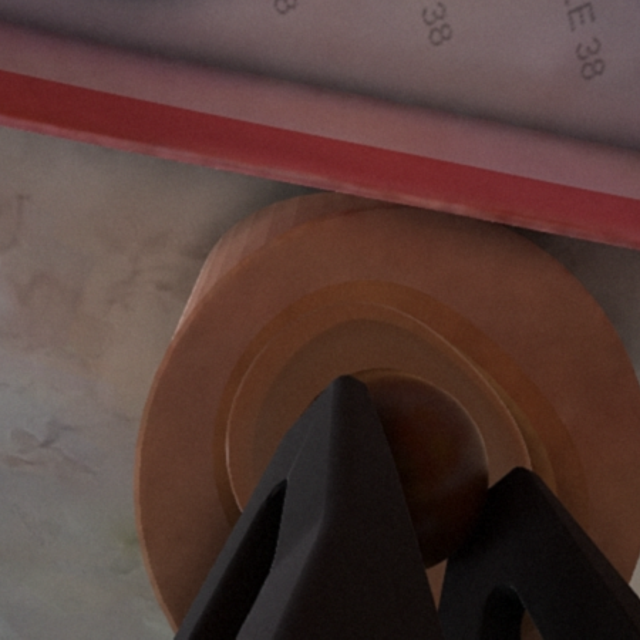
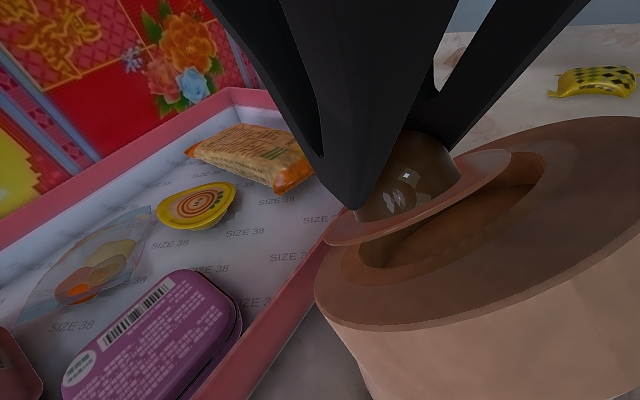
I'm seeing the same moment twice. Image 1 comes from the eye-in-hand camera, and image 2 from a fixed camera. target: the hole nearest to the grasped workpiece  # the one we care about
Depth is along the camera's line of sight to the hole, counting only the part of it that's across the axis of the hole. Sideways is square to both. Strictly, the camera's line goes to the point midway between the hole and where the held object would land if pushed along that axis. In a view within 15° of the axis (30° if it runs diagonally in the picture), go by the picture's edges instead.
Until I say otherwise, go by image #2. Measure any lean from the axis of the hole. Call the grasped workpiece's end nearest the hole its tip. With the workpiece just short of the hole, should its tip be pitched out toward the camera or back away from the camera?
Back away from the camera
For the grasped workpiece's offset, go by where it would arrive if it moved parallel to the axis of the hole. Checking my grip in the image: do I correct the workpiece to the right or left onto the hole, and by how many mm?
Right, 5 mm
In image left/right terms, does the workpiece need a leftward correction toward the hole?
No
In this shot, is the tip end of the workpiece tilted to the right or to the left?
It's tilted to the left.
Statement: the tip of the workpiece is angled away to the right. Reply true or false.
false
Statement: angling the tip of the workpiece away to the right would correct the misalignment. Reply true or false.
true
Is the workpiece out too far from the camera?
No
